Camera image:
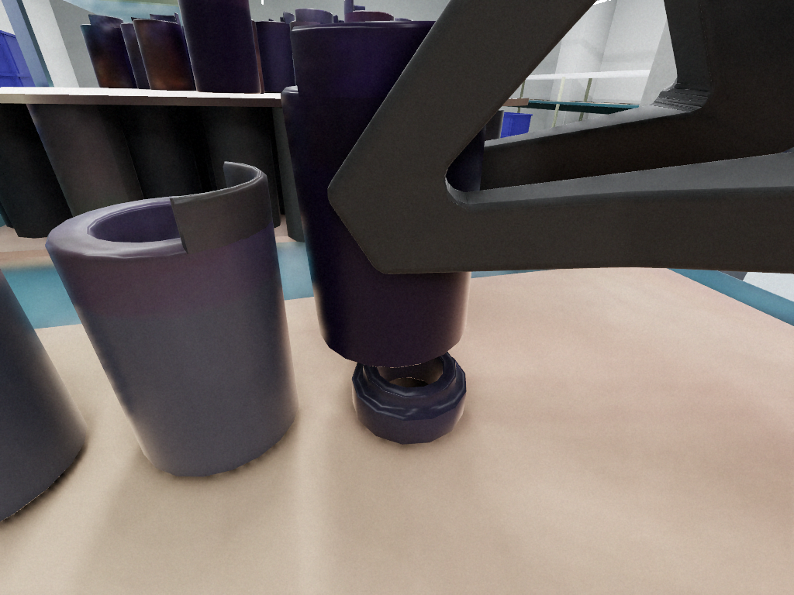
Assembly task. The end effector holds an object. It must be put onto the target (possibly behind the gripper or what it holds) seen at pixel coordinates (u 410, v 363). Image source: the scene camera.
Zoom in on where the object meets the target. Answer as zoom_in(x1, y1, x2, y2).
zoom_in(140, 0, 630, 490)
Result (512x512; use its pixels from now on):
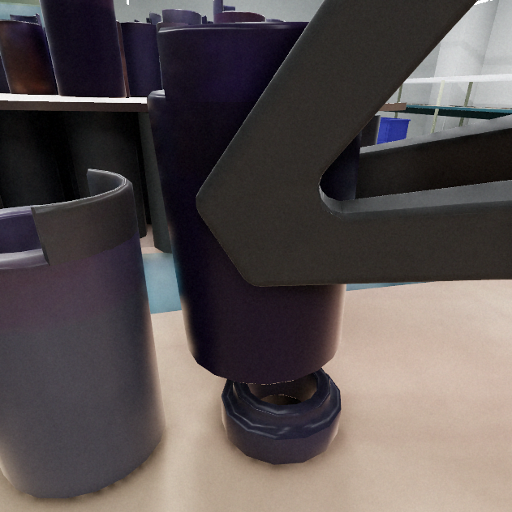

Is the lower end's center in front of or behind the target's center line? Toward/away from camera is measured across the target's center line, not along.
behind

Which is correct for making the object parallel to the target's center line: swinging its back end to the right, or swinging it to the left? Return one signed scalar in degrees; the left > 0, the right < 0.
-3

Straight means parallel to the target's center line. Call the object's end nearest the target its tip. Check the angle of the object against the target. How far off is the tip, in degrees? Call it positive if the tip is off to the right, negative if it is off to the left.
+3°
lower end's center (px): (264, 334)
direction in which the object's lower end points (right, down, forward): [0.02, 0.84, 0.53]
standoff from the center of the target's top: 8.7 mm
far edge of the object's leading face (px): (267, 296)

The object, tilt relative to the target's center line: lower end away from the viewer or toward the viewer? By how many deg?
3 degrees away

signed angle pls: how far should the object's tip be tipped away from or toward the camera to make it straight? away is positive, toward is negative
-3°
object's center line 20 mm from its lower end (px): (261, 241)

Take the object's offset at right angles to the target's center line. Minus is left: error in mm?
-4.1 mm
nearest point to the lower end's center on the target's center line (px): (284, 344)
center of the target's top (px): (282, 379)
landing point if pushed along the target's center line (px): (263, 368)
